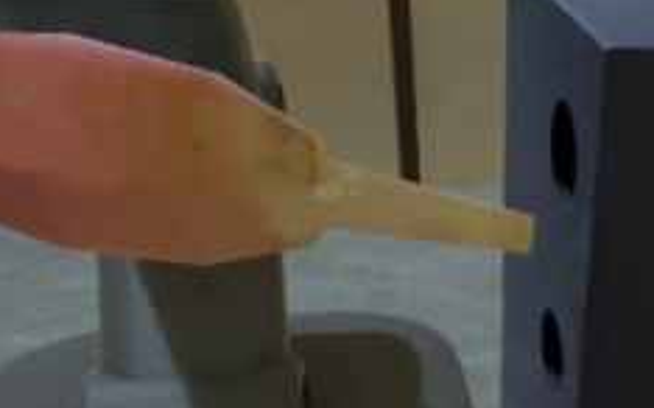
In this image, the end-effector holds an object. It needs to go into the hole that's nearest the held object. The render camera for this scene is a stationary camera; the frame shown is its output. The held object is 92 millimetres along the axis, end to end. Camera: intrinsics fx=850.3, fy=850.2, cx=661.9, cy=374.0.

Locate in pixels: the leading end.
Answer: (531, 234)
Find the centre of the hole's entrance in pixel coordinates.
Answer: (563, 153)
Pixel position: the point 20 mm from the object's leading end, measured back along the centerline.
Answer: (306, 197)
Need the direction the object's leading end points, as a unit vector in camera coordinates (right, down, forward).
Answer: [0.96, 0.12, 0.25]
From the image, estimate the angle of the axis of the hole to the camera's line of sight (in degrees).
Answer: 74.1
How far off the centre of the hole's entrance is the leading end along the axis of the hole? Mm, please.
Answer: 3.0 mm
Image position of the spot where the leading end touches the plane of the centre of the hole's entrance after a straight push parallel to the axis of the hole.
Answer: (563, 232)
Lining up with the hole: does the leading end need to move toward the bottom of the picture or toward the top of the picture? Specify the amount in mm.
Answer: 7.2 mm up
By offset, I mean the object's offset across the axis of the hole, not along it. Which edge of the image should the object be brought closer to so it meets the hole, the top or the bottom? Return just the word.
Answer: top
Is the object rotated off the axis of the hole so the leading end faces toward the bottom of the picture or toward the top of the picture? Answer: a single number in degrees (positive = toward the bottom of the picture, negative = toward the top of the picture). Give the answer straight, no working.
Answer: 12.5
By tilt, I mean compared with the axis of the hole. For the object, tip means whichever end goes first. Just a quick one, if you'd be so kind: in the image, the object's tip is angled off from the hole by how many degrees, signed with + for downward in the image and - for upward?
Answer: +12.5°
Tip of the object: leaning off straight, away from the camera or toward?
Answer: Toward
